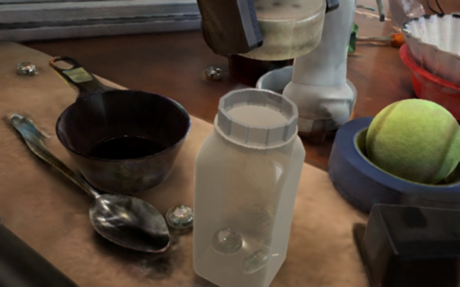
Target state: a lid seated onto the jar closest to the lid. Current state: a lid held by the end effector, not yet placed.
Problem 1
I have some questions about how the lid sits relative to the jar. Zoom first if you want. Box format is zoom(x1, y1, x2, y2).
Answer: zoom(160, 0, 340, 180)
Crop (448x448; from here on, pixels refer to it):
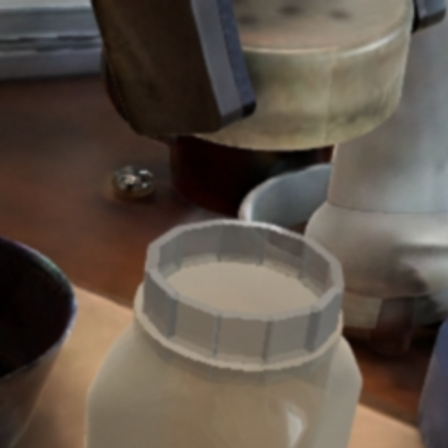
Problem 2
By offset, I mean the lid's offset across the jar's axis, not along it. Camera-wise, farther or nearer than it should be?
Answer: Farther
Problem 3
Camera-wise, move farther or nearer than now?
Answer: Nearer
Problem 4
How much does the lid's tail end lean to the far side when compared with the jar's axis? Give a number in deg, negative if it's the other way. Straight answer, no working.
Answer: -6.7
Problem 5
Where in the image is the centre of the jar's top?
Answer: (244, 265)
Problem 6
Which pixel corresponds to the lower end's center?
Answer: (271, 88)
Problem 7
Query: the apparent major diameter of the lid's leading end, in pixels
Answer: 255 px
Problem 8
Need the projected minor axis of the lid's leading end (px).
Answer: 119 px
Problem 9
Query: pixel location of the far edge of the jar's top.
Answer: (250, 219)
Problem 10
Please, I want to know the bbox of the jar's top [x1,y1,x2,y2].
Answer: [144, 219, 343, 320]
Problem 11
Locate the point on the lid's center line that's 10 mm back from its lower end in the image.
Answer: (275, 28)
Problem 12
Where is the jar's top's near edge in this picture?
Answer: (237, 319)
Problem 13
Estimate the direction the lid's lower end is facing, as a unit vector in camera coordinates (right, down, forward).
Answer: [0.00, 0.75, 0.66]
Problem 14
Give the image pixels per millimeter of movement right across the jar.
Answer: 5.7
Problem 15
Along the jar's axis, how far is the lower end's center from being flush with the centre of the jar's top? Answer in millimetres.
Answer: 32 mm
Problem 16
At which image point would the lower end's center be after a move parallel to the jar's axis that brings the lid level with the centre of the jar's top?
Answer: (248, 261)
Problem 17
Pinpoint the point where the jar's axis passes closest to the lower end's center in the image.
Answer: (267, 92)
